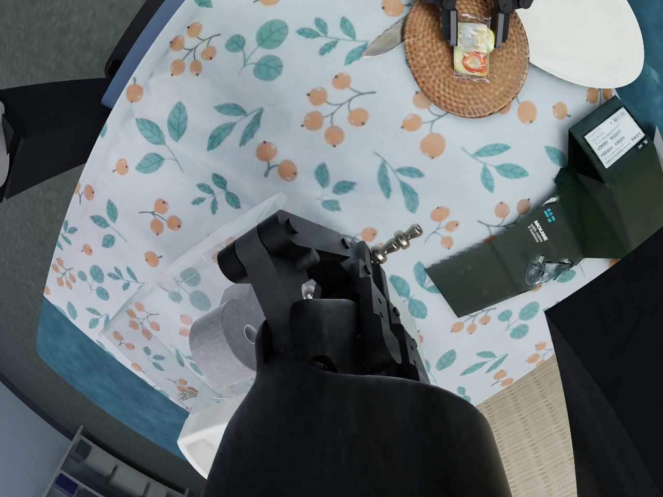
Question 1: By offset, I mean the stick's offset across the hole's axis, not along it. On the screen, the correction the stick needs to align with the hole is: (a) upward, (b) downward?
(b) downward
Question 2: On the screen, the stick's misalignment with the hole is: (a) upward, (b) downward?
(a) upward
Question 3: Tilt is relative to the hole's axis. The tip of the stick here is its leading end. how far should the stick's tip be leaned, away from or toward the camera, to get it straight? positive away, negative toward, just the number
+7°
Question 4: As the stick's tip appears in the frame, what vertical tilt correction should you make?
Tip tilted up
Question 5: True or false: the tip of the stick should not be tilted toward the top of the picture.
False
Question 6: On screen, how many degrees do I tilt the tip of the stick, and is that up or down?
4°, up
